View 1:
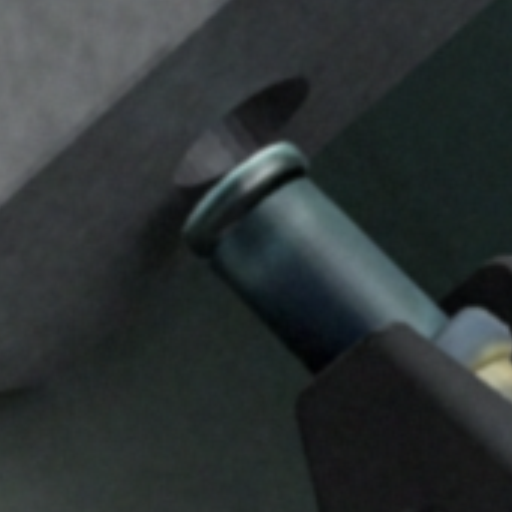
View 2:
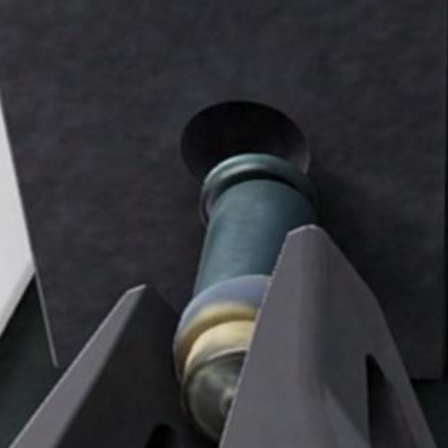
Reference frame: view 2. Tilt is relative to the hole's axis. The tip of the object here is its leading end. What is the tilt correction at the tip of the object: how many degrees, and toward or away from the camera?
4.6° toward the camera

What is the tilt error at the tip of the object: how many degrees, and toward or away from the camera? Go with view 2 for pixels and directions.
4.6° away from the camera

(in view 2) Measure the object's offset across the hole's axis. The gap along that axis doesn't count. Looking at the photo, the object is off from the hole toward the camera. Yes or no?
No

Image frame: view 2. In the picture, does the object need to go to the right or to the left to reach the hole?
It needs to go to the left.

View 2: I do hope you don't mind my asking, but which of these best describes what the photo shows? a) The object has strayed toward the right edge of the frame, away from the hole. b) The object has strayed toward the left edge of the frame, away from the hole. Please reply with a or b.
a

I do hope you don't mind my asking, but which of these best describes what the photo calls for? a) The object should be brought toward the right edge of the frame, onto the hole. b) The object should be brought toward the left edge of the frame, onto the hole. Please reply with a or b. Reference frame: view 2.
b
